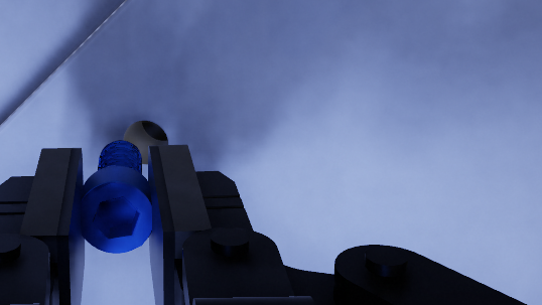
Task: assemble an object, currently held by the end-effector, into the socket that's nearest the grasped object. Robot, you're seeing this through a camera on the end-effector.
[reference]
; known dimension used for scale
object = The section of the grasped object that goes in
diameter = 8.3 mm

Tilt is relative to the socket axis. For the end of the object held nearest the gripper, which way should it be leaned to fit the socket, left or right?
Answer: left
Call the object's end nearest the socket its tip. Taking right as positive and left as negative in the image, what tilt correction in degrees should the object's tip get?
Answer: 14°
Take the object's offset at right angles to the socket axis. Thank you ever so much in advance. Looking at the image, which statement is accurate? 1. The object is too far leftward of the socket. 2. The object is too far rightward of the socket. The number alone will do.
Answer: 1
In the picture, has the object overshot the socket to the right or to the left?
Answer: It has overshot to the left.
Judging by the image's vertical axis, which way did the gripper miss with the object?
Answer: Down
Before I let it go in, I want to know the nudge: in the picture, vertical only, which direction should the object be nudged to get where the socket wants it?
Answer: Up
